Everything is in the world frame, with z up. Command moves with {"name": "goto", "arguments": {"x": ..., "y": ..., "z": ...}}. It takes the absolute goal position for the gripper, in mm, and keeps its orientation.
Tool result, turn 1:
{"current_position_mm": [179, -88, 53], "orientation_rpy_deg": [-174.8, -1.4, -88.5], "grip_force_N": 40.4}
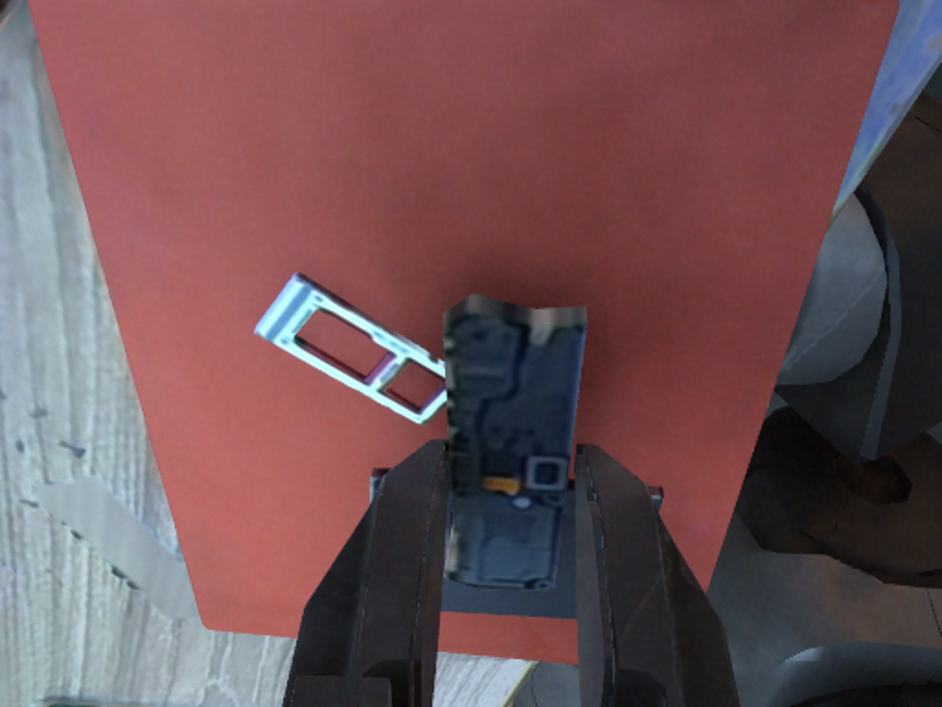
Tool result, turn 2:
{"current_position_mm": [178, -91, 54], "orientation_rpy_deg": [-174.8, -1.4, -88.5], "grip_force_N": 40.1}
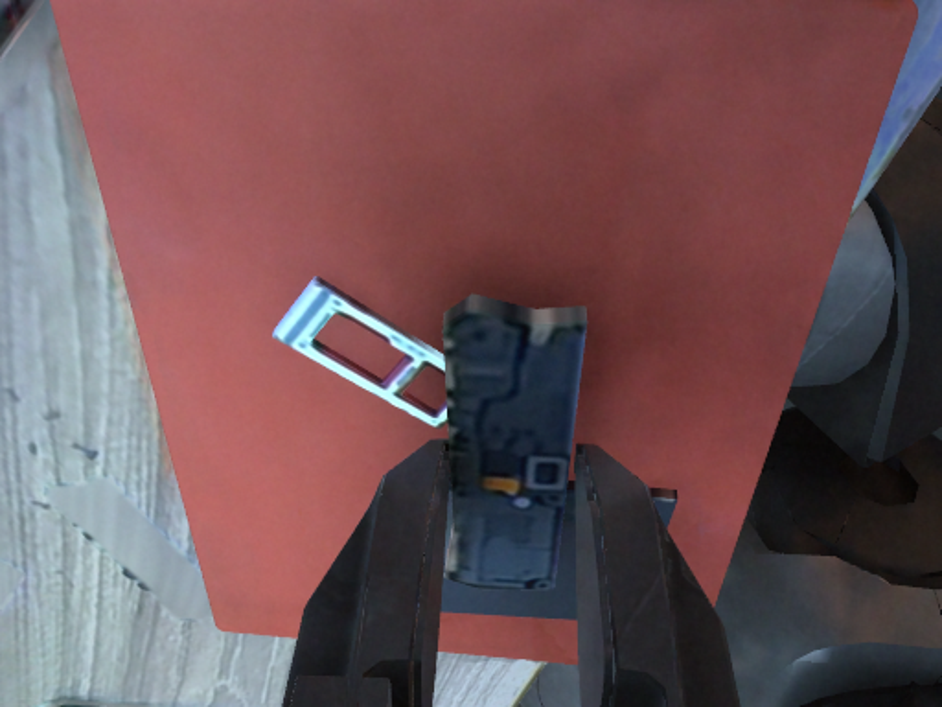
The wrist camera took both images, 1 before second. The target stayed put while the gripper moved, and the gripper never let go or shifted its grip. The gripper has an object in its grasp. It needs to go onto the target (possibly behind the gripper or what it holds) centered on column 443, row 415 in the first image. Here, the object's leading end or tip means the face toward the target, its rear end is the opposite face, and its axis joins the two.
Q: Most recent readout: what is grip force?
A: 40.1 N
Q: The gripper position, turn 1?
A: [179, -88, 53]
